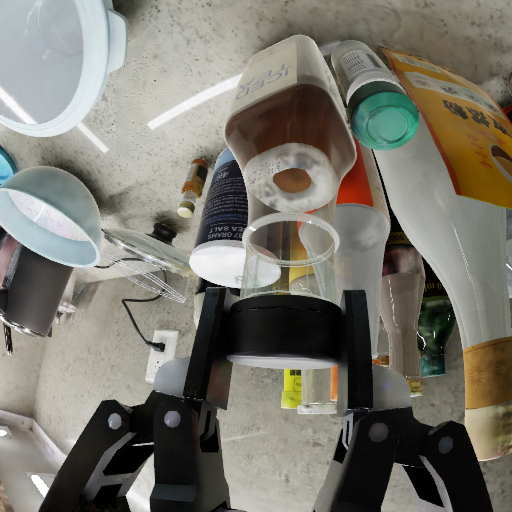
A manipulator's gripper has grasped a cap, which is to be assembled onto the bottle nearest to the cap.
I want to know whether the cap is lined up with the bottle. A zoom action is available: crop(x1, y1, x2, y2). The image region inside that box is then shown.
crop(210, 240, 410, 440)
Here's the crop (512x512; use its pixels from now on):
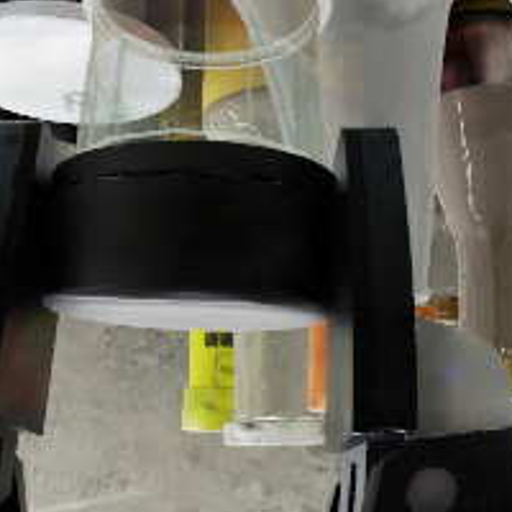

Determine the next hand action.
It's lined up and straight, so slide it straight on.

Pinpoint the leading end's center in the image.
(195, 188)

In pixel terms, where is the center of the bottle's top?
(196, 175)

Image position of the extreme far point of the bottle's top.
(194, 208)

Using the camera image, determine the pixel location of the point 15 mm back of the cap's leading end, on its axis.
(189, 295)

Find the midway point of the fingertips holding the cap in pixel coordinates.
(195, 155)

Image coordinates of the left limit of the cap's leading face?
(53, 180)

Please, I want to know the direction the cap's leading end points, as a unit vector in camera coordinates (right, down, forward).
[0.09, -0.87, 0.49]

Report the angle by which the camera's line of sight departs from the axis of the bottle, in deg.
72°

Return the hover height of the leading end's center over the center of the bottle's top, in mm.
1.8 mm

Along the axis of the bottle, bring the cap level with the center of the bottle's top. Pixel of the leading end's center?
(195, 175)

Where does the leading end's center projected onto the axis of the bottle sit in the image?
(196, 187)

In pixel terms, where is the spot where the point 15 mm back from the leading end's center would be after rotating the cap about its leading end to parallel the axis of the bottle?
(187, 295)
